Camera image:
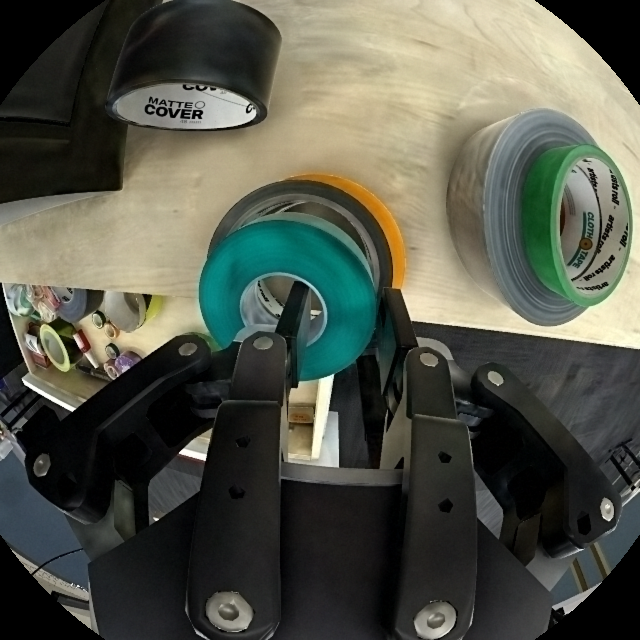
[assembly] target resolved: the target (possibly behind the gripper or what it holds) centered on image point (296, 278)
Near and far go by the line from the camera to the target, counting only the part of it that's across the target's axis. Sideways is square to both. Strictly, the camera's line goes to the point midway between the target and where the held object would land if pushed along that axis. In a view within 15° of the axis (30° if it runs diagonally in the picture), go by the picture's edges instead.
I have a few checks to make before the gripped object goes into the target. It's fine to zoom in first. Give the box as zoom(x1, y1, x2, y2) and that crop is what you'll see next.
zoom(130, 130, 450, 450)
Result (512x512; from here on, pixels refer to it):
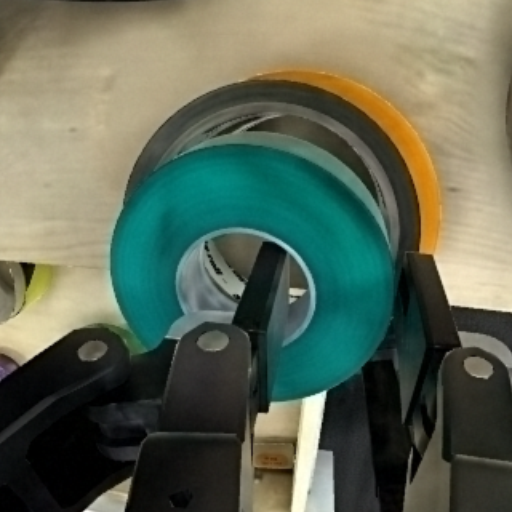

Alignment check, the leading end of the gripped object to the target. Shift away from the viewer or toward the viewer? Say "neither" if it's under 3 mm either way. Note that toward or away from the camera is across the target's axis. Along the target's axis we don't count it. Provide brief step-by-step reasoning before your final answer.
Leading end at (258, 260), target at (266, 237)
Gap along the axis ≈ 10.8 mm
Pushed straight in, it lands at (263, 249)
Its miss has a component of 11.8 px away from the viewer
Scale that way ≈ 3.14 px/mm
Offset = 11.8 / 3.14 = 3.8 mm
So: toward

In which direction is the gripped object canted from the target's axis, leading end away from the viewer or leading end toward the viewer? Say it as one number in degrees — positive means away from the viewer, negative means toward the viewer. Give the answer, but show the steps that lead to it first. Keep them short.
Leading end at (258, 260)
10 mm back along its center line: (251, 276)
If it were straight, that would be at (253, 271)
The difference has a component of 5.2 px away from the viewer
At about 3.57 px/mm, that's 5.2 / 3.57 = 1.5 mm
Its rear end leans asin(1.5 / 10) = 9° that way, so its leading end points toward the viewer
So: -9
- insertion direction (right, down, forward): [0.05, -0.40, 0.92]
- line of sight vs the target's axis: 16°
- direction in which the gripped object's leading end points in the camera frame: [0.09, -0.52, 0.85]
